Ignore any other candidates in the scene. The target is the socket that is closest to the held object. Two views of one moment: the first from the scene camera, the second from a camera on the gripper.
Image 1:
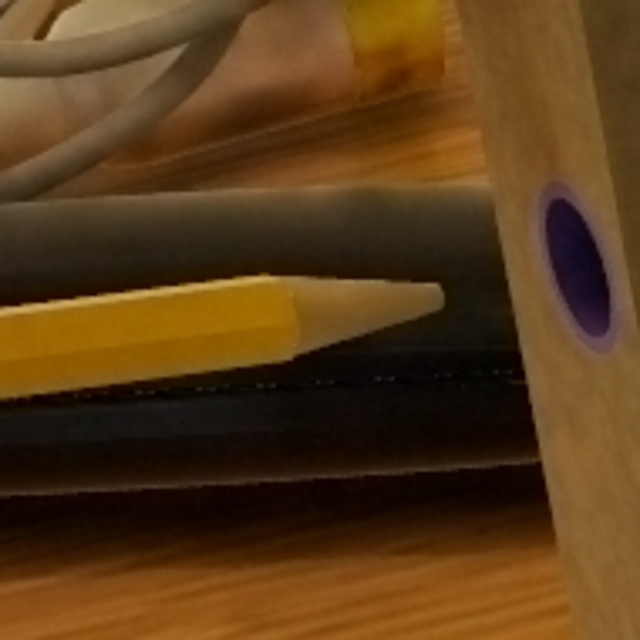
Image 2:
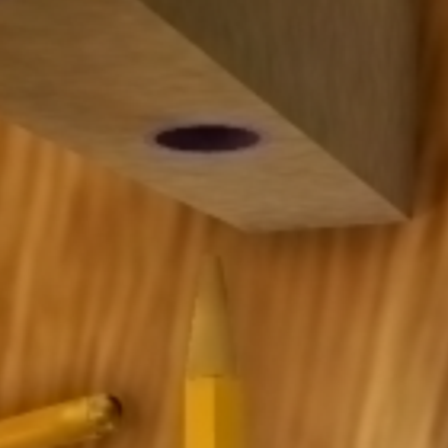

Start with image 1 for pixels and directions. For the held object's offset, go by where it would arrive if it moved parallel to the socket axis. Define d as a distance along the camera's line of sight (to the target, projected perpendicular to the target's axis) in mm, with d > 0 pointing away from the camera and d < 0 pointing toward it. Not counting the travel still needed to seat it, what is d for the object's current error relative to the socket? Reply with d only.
-1.4
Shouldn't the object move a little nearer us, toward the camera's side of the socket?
No
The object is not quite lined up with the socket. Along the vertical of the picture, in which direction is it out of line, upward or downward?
Upward
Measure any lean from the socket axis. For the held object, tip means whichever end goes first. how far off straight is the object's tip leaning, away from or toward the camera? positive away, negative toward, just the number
+7.5°
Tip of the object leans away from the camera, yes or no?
Yes
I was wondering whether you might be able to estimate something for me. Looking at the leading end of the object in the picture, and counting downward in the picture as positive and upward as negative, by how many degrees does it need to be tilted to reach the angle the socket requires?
-9.4°
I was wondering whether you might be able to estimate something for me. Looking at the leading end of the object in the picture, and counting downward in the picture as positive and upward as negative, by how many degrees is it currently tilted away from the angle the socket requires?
+9.4°
